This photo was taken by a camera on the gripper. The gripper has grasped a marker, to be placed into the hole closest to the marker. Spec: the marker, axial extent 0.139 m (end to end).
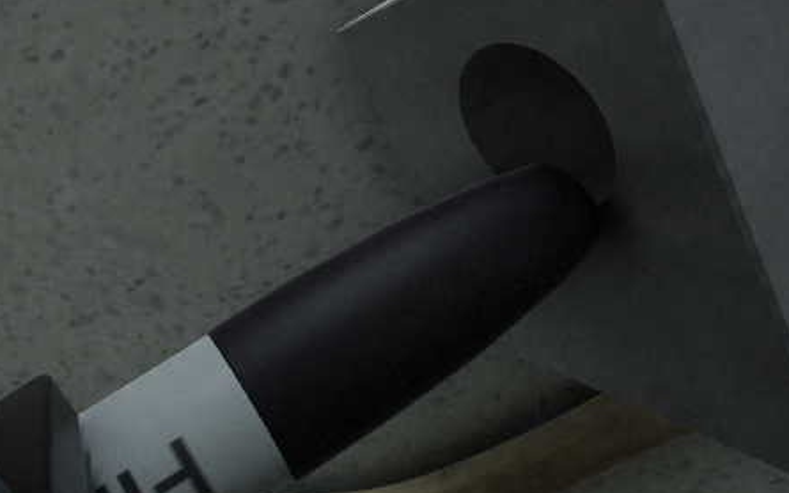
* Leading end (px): x=561, y=204
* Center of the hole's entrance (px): x=528, y=131
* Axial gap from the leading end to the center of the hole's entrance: 2.3 mm
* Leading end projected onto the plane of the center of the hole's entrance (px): x=574, y=196

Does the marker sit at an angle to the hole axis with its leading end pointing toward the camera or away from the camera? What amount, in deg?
Toward, 1 deg
